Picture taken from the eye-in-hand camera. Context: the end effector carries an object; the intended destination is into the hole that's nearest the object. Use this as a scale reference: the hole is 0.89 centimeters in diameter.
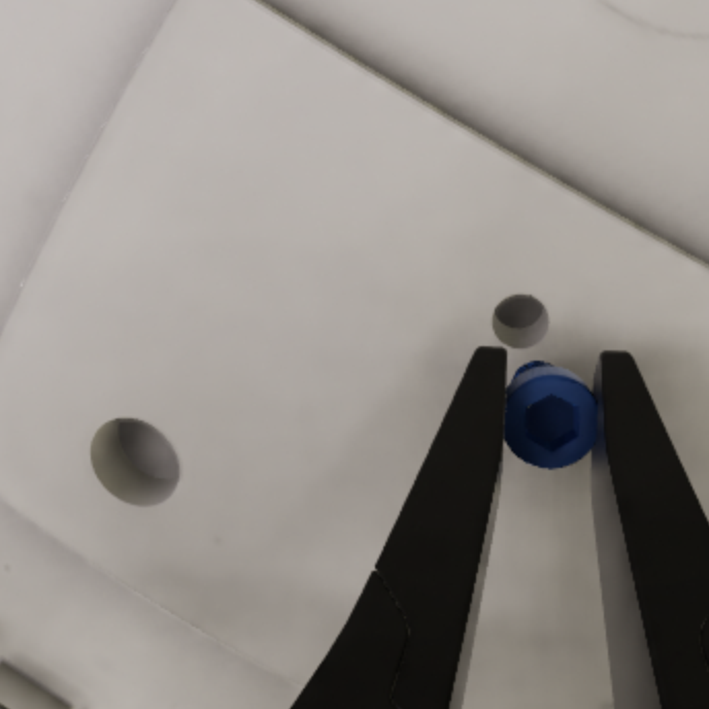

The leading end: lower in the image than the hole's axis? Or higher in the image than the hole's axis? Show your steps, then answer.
Leading end at (537, 385), hole at (520, 321)
Gap along the axis ≈ 5.9 mm
Pushed straight in, it lands at (535, 375)
Its miss has a component of 53.7 px down in the image
Scale that way ≈ 5.87 px/mm
Offset = 53.7 / 5.87 = 9.1 mm
Answer: Lower

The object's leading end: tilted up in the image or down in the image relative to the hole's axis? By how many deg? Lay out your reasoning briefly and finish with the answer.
Leading end at (537, 385)
20 mm back along its center line: (547, 410)
If it were straight, that would be at (544, 426)
The difference has a component of 15.8 px up in the image
At about 6.77 px/mm, that's 15.8 / 6.77 = 2.3 mm
Its tail end leans asin(2.3 / 20) = 7° that way, so its leading end points down in the image
Answer: Down, 7°

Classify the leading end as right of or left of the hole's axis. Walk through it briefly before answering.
Leading end at (537, 385), hole at (520, 321)
Gap along the axis ≈ 5.9 mm
Pushed straight in, it lands at (535, 375)
Its miss has a component of 14.5 px right
Scale that way ≈ 6.2 px/mm
Offset = 14.5 / 6.2 = 2.3 mm
Answer: Right
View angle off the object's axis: 11°
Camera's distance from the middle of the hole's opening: 15.4 cm
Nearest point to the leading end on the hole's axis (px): (521, 330)
